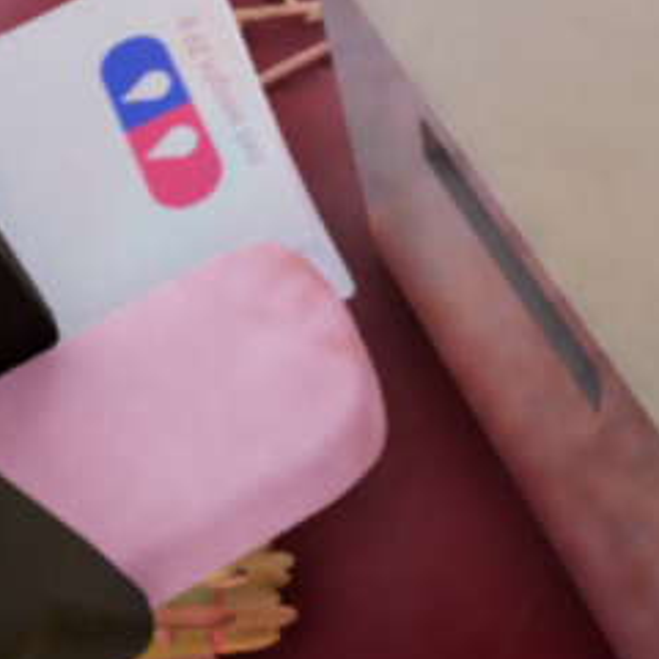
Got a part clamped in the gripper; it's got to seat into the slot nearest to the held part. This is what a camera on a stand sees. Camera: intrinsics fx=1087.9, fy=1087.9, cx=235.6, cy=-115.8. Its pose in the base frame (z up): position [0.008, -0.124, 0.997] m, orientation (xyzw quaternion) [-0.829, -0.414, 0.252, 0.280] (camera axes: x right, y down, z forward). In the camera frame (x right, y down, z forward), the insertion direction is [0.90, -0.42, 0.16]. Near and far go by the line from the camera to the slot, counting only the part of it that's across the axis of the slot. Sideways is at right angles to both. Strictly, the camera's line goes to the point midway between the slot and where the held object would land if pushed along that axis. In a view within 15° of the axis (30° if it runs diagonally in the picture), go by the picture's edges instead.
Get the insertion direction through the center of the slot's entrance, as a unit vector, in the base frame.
[0.15, 0.99, 0.00]
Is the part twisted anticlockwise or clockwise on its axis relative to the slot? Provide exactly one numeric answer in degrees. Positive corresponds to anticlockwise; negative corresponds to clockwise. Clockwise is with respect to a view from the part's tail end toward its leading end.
14
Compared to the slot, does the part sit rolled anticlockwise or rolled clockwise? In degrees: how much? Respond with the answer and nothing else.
Anticlockwise, 14°
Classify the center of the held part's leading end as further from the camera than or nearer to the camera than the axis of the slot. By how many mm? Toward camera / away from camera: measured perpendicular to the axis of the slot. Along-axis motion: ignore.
Further, 14.5 mm
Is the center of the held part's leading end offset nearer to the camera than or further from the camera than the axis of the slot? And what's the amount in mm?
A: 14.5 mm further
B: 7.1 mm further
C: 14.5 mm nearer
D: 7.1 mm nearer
A
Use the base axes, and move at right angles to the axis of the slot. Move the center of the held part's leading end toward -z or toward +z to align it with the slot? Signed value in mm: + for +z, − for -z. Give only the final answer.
13.2
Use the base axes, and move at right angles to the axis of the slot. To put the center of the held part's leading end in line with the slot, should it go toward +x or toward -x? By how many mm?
+x, 6.1 mm
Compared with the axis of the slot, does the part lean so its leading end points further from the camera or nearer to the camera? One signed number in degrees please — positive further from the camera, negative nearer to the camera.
-1
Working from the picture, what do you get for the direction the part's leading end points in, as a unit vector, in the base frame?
[0.14, 0.99, 0.03]
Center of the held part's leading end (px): (351, 319)
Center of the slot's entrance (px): (501, 252)
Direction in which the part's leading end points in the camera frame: [0.89, -0.44, 0.14]
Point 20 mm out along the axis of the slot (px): (278, 375)
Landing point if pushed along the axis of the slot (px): (465, 258)
